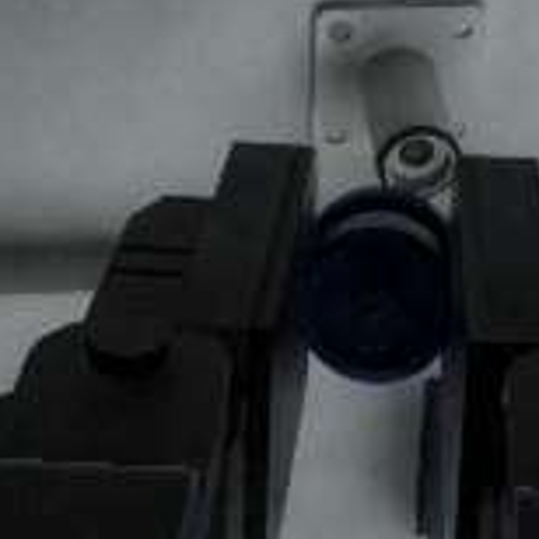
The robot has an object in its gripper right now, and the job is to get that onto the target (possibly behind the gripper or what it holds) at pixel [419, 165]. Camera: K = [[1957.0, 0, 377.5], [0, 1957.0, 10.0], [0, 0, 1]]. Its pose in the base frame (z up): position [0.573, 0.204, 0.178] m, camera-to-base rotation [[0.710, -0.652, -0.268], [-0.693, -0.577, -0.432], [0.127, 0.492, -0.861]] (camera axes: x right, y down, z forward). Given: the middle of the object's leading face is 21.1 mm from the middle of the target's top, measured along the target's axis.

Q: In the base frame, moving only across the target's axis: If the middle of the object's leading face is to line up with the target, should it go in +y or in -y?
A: -y
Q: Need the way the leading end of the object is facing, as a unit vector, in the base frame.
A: [-0.18, -0.39, -0.90]
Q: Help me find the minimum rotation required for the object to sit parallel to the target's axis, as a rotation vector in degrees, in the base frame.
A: [23, -11, 0]
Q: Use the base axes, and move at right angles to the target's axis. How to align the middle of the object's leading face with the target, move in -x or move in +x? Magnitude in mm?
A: 1.3 mm +x
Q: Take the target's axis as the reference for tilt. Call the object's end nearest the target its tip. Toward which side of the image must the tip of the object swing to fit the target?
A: Left
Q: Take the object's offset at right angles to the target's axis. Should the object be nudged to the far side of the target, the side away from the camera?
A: Yes
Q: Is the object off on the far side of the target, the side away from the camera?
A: No
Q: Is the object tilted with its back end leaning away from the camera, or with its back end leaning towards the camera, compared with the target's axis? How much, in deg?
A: 25° towards
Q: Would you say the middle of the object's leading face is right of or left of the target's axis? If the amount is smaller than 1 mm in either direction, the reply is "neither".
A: left
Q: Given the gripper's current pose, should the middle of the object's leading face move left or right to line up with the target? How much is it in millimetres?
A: 5.4 mm right
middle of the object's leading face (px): (381, 263)
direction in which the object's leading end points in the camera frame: [0.03, -0.10, 0.99]
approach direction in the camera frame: [-0.13, -0.49, 0.86]
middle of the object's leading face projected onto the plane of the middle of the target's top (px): (352, 128)
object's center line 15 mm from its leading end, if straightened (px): (406, 378)
